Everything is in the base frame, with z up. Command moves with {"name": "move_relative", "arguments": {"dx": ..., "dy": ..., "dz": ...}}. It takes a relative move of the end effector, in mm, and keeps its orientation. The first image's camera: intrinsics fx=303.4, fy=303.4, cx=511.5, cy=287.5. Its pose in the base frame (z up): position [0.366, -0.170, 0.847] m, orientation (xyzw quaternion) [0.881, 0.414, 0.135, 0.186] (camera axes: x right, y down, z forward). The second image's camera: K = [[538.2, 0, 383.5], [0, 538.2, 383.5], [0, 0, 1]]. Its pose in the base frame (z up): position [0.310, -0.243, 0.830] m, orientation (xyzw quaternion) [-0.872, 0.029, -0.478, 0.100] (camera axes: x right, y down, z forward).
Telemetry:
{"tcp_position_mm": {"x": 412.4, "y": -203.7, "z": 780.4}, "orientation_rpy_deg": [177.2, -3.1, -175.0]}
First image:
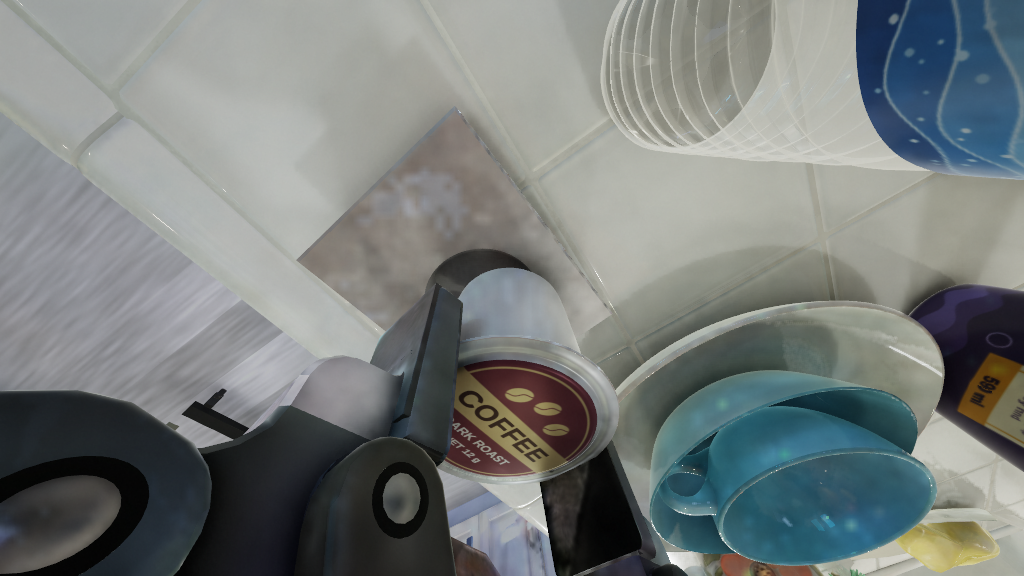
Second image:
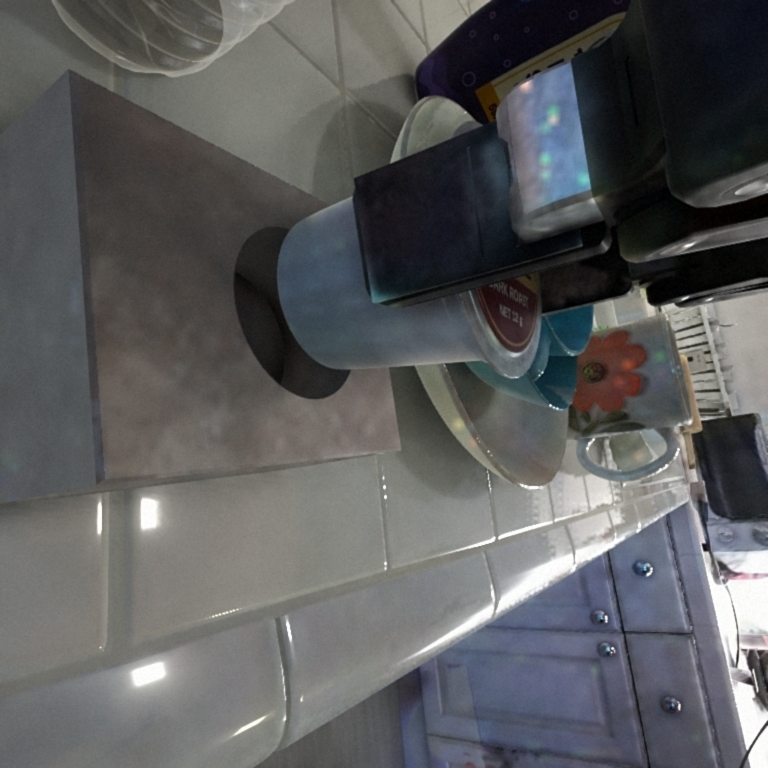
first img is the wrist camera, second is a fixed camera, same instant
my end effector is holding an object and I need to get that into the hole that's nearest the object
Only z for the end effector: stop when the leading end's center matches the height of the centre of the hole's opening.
{"name": "move_relative", "arguments": {"dx": 0.0, "dy": 0.0, "dz": -2.1}}
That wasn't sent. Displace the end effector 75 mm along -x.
{"name": "move_relative", "arguments": {"dx": -75.0, "dy": 0.0, "dz": 0.0}}
